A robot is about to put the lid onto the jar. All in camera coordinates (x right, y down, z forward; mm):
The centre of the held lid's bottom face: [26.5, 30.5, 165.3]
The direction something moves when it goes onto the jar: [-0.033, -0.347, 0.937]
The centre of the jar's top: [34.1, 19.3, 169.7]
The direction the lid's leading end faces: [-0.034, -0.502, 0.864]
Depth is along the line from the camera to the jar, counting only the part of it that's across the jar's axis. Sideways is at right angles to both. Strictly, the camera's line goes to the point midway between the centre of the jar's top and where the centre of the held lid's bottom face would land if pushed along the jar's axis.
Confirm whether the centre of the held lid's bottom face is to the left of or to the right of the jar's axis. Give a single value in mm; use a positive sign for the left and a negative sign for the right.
10.8
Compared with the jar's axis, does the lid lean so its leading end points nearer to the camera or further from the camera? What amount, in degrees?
9° nearer
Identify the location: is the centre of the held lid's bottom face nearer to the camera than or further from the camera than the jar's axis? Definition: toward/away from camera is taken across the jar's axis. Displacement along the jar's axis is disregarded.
Further
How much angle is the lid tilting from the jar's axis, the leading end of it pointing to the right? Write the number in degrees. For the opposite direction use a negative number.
4
